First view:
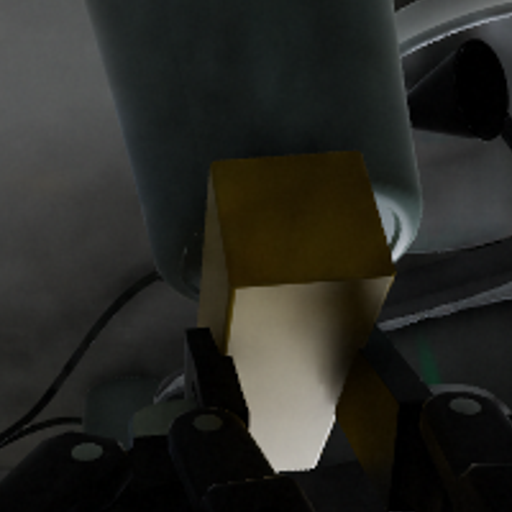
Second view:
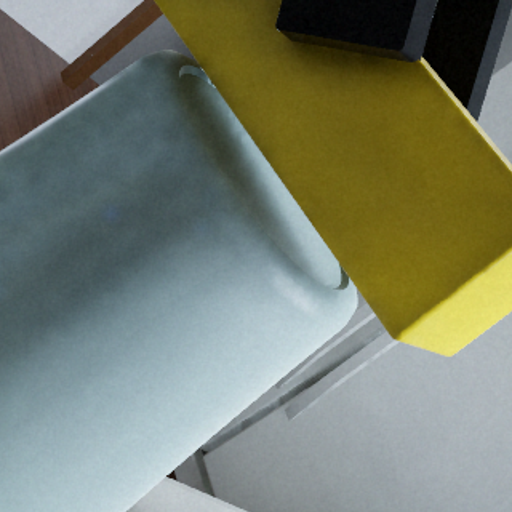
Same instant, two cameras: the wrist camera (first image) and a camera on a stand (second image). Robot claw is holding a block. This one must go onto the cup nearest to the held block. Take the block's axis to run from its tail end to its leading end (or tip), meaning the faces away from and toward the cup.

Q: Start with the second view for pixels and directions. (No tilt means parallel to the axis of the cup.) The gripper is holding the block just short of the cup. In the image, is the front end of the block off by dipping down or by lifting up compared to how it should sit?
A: down

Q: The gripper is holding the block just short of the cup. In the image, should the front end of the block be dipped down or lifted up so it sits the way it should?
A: up

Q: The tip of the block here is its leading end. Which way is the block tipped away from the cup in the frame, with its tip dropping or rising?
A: dropping

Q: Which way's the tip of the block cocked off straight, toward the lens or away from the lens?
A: Toward

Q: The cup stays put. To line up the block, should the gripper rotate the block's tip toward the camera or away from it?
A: Rotate the tip 2° away from the camera.

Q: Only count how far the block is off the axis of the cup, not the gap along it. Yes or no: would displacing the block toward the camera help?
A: No

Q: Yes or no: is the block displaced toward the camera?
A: Yes
